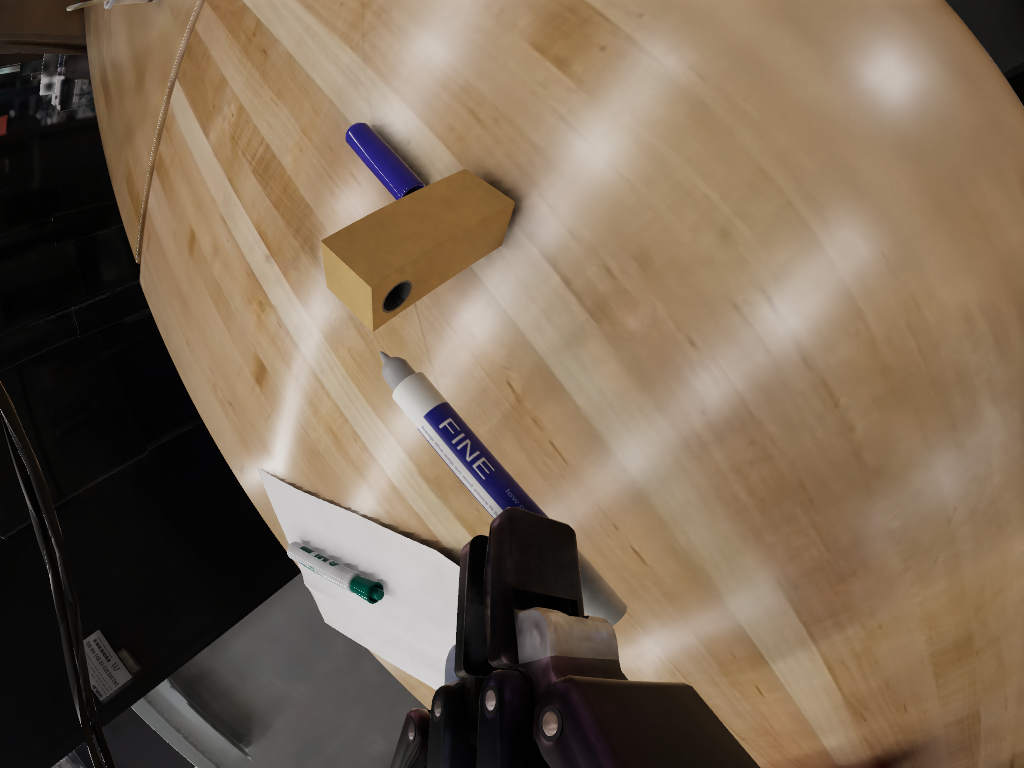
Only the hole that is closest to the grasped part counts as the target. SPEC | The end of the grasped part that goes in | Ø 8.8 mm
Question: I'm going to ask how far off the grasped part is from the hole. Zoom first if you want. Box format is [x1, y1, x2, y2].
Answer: [310, 280, 490, 460]
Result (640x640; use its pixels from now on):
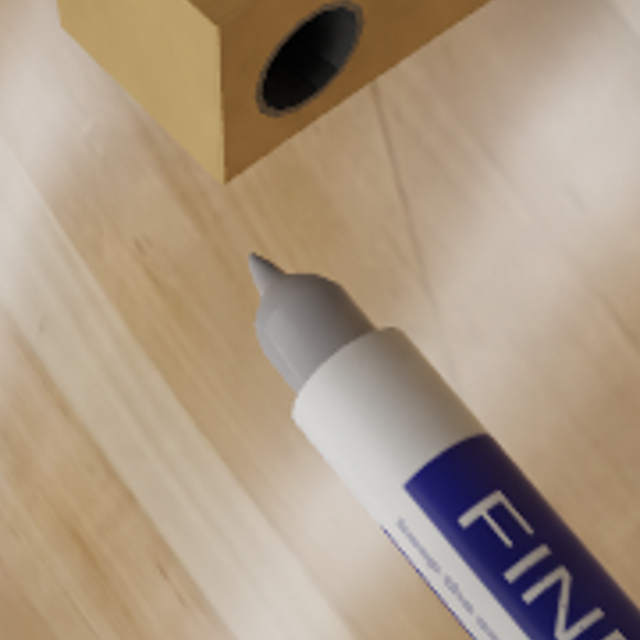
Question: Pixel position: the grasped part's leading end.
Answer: [251, 255]
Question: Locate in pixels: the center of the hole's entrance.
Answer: [310, 59]
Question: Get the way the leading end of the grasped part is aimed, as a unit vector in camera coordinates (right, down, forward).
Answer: [-0.66, -0.71, 0.25]
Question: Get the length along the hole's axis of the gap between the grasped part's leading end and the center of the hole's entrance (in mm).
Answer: 5.3
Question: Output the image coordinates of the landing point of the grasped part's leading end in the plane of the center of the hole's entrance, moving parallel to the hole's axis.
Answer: [212, 217]
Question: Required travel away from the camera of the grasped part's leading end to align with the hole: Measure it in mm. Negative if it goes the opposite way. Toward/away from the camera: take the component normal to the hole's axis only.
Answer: -6.7
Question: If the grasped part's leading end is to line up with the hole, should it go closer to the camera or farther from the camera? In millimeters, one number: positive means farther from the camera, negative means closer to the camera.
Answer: -6.7
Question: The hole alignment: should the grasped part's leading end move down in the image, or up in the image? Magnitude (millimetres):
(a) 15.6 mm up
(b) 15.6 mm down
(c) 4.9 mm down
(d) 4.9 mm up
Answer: a
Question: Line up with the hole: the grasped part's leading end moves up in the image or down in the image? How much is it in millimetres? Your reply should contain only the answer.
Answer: 15.6 mm up
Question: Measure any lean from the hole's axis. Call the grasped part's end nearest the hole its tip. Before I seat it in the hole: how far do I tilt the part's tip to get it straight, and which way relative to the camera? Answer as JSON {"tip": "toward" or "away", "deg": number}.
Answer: {"tip": "toward", "deg": 4.5}
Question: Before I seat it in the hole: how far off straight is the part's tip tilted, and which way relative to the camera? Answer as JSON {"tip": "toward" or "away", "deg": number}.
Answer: {"tip": "away", "deg": 4.5}
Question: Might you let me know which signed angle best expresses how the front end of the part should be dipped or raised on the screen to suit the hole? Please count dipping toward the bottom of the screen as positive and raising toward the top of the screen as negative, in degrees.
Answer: +5.9°
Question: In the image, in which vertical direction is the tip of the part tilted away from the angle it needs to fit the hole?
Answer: Up
